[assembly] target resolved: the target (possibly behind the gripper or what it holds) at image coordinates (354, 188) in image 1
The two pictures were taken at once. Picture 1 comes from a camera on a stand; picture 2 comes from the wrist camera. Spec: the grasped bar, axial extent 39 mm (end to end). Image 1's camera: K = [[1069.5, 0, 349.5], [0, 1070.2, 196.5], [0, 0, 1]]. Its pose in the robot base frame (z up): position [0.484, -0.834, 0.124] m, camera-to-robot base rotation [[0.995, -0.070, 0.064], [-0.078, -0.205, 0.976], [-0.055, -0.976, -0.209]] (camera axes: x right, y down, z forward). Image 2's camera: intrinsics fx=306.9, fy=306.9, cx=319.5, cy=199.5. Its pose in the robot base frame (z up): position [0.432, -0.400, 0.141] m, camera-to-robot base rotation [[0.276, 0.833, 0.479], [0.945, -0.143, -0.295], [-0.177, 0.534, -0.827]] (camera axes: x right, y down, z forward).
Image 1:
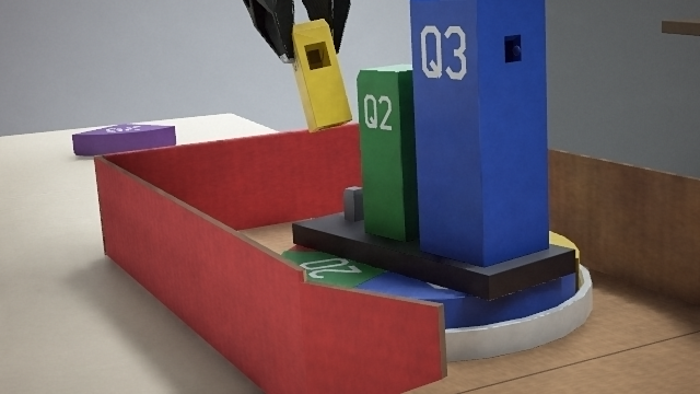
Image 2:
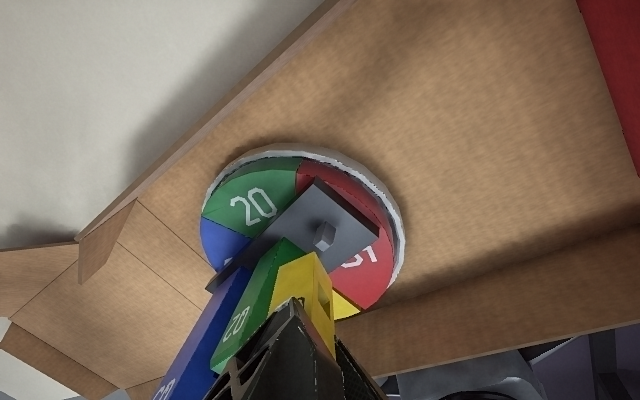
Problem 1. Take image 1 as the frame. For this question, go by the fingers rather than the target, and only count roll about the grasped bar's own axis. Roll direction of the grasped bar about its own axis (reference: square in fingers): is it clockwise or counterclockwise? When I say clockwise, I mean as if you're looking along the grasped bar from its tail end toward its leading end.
Clockwise
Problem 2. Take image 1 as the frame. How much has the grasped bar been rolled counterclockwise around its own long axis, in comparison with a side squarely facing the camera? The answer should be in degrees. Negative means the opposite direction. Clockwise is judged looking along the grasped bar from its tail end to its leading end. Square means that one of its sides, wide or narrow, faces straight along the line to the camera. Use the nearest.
14
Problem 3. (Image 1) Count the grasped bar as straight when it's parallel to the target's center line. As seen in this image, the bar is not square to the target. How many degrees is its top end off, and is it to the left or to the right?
11 degrees, to the left
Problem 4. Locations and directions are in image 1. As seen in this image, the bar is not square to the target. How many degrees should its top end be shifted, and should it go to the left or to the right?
11 degrees, to the right
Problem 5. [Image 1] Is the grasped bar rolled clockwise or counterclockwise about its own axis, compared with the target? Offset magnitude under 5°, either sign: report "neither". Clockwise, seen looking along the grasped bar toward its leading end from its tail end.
Clockwise
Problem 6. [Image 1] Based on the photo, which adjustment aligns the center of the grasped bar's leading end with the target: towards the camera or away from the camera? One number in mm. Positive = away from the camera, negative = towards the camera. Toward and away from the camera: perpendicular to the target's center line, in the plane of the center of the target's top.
0.2
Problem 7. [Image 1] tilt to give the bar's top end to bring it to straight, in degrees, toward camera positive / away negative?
+13°
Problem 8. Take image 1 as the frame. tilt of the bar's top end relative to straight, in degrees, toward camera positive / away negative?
-13°
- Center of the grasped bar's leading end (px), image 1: (331, 126)
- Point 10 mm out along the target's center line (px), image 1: (352, 161)
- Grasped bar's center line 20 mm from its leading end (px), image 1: (317, 74)
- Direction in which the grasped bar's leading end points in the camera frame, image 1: [0.25, 0.97, -0.01]
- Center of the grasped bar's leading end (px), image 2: (305, 274)
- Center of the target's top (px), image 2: (322, 245)
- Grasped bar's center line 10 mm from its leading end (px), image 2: (304, 291)
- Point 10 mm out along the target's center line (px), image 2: (318, 262)
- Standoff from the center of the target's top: 23.8 mm
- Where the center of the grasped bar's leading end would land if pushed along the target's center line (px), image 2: (318, 232)
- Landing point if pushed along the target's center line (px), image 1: (334, 189)
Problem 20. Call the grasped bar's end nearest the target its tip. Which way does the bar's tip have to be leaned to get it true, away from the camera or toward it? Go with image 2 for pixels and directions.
Toward
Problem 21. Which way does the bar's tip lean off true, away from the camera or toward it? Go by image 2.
Away
